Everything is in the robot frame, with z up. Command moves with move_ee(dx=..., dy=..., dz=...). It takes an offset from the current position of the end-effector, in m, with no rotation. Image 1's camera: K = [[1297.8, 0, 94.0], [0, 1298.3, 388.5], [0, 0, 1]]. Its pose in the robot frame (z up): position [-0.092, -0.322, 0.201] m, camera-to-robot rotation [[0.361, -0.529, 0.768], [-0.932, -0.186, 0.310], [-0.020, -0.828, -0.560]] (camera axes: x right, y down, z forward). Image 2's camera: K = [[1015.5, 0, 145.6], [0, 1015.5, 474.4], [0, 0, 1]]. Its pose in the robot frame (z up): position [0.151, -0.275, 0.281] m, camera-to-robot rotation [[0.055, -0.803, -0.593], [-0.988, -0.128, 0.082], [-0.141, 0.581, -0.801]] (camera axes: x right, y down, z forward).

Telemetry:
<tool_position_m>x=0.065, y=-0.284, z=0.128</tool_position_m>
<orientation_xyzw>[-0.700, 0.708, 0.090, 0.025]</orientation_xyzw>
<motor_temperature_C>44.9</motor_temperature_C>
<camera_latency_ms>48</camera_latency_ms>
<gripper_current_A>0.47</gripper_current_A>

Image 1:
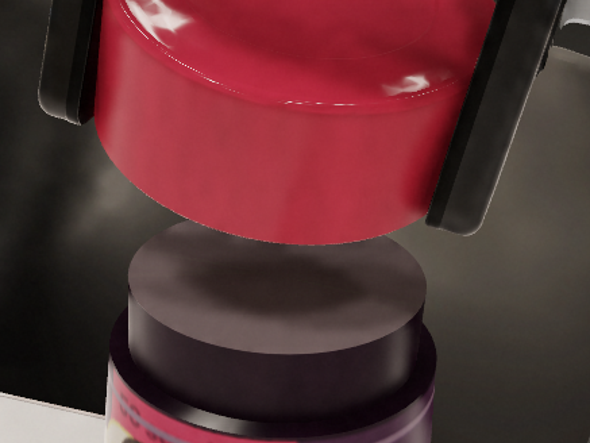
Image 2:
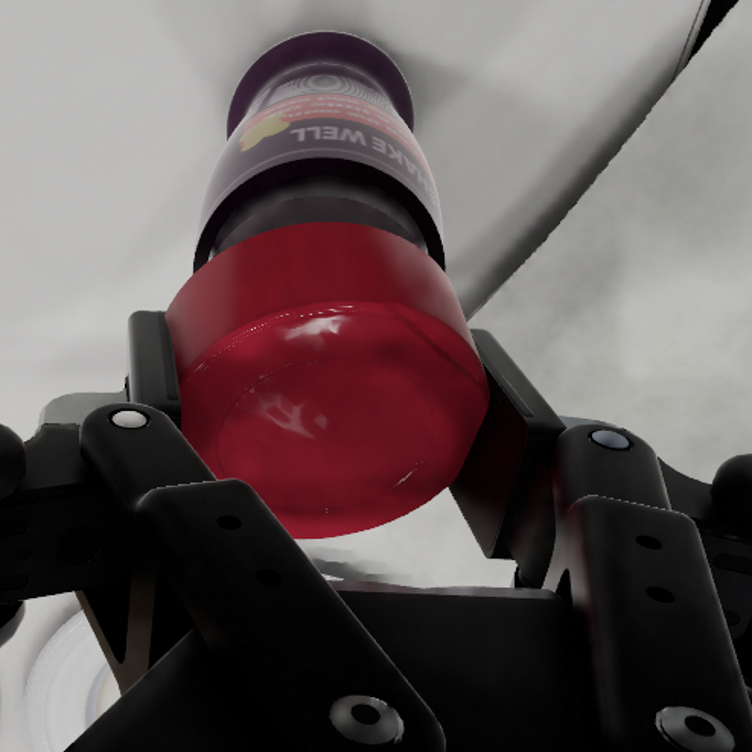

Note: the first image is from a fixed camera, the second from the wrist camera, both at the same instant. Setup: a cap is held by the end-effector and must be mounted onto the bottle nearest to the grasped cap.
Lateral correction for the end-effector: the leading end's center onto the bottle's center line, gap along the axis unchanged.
move_ee(dx=-0.003, dy=-0.002, dz=0.000)
